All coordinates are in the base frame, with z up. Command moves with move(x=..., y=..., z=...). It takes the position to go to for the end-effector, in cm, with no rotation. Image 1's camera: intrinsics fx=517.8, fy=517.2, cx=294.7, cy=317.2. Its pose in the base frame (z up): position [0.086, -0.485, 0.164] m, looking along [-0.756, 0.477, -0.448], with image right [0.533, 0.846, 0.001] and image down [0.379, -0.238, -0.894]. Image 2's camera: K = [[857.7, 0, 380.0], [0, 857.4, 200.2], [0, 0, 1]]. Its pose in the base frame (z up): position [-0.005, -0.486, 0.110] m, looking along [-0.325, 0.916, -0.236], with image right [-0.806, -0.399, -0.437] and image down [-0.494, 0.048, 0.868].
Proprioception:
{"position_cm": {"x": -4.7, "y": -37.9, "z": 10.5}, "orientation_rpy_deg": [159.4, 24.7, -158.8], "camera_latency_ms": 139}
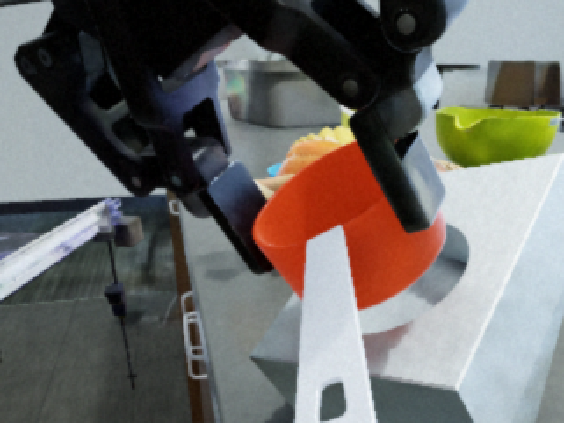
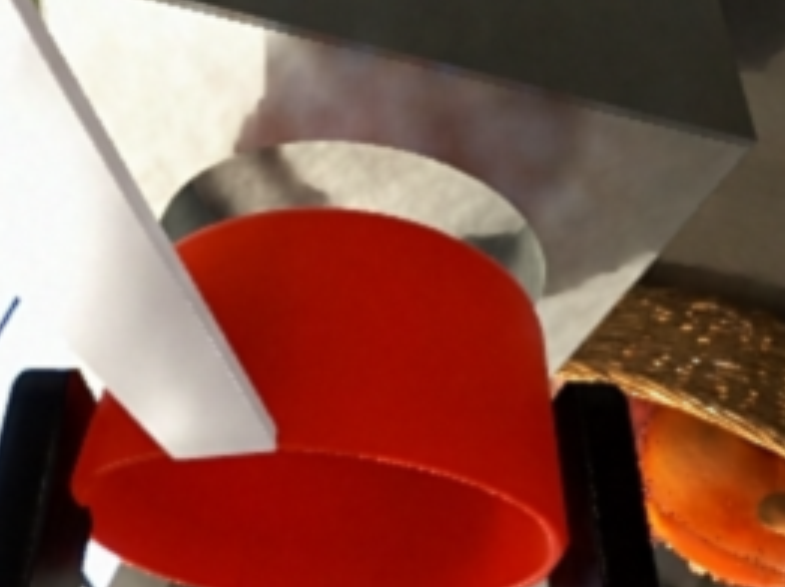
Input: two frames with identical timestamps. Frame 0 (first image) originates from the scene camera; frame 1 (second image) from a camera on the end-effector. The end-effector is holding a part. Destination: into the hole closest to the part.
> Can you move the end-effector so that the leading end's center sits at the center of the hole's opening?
move(x=-4.9, y=-36.9, z=9.7)
